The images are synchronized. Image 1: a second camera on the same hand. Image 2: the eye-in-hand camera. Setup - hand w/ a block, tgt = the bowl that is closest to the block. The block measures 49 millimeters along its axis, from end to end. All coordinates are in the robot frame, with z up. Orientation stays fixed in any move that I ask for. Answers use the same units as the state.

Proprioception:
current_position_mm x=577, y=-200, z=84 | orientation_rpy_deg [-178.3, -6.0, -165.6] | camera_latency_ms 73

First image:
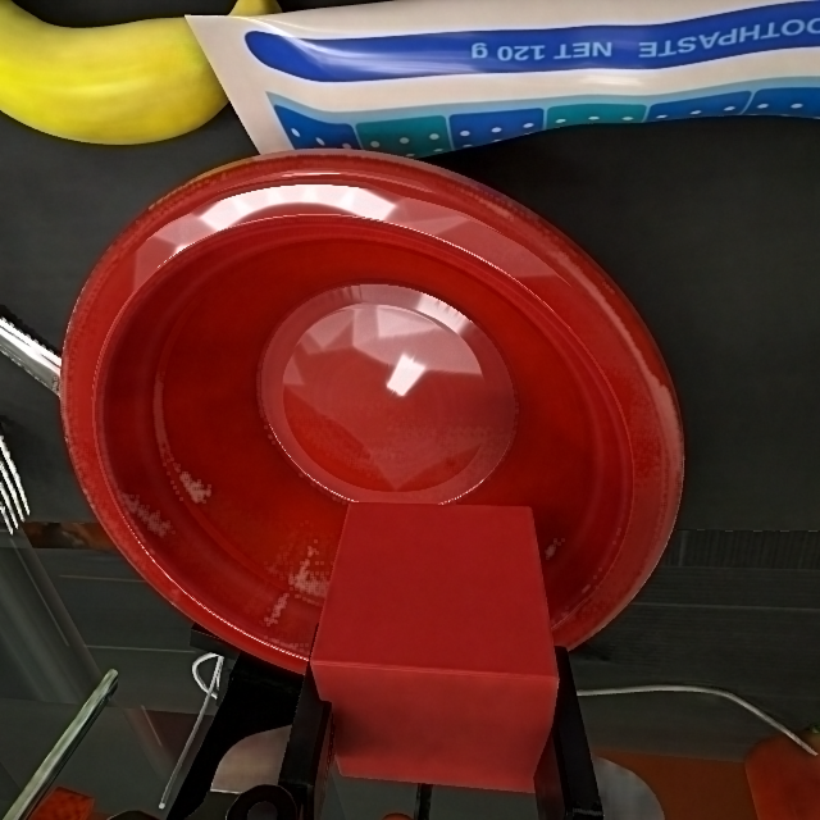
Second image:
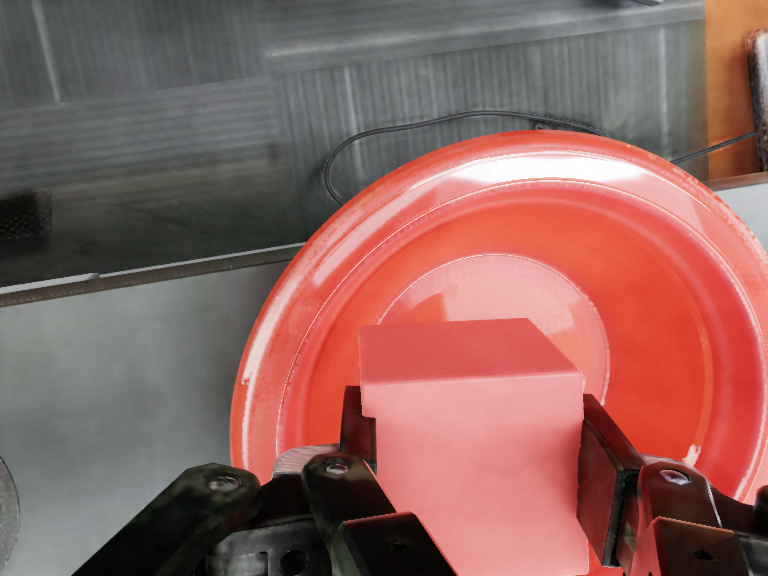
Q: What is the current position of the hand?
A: x=577, y=-200, z=84
